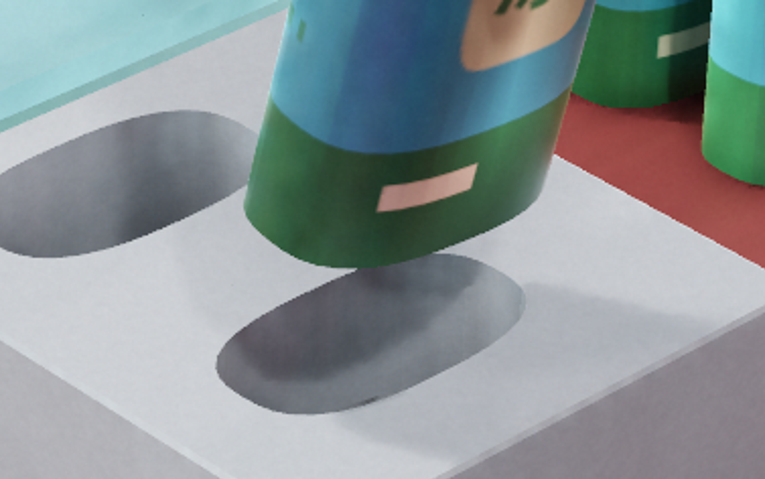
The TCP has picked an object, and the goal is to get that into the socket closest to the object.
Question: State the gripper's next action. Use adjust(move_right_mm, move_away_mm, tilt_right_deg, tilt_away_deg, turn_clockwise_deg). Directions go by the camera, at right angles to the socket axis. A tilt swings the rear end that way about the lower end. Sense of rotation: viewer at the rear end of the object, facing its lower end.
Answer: adjust(-2.0, 1.9, -10, 3, 0)
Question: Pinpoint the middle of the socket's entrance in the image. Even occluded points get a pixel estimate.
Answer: (372, 332)
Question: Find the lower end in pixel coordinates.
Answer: (396, 191)
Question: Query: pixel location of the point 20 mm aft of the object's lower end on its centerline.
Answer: (435, 41)
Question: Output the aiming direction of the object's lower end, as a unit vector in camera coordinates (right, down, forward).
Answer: [-0.23, 0.77, 0.60]
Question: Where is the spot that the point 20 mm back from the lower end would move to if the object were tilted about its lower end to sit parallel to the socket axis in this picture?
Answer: (403, 32)
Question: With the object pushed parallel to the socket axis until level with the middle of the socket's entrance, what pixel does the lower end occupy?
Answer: (390, 341)
